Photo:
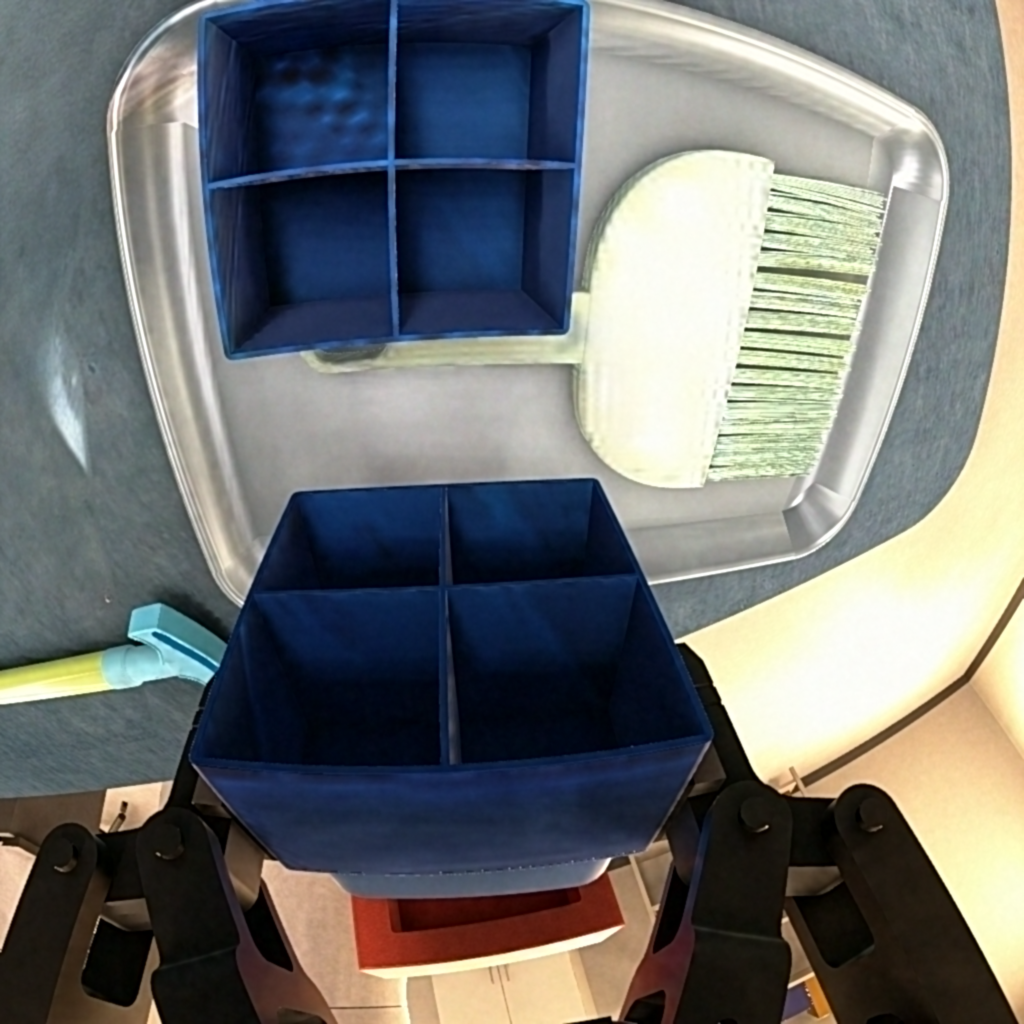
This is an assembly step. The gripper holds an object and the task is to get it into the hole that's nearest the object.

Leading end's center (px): (463, 776)
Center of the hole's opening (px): (470, 837)
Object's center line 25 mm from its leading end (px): (456, 717)
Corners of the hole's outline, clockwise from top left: (374, 772), (537, 748), (582, 901), (391, 933)
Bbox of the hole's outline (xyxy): [374, 748, 582, 933]
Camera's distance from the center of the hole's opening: 19.9 cm
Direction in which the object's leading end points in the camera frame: [-0.01, 0.84, 0.54]
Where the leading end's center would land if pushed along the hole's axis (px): (474, 859)
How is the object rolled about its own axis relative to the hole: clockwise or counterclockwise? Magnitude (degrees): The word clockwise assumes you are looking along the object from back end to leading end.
6 deg clockwise
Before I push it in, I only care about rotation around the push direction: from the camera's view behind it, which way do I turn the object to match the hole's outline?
Counterclockwise
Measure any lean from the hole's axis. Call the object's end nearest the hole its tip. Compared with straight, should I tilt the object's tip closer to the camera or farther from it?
Farther from the camera.
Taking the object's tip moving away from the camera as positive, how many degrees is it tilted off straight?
-4°
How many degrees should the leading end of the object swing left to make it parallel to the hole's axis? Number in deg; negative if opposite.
0
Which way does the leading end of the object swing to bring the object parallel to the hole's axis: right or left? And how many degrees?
0 deg
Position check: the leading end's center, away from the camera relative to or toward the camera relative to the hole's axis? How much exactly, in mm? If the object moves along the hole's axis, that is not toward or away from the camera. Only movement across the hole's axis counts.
8.6 mm toward
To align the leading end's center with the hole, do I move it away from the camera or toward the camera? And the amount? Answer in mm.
8.6 mm away
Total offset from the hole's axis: 8.6 mm
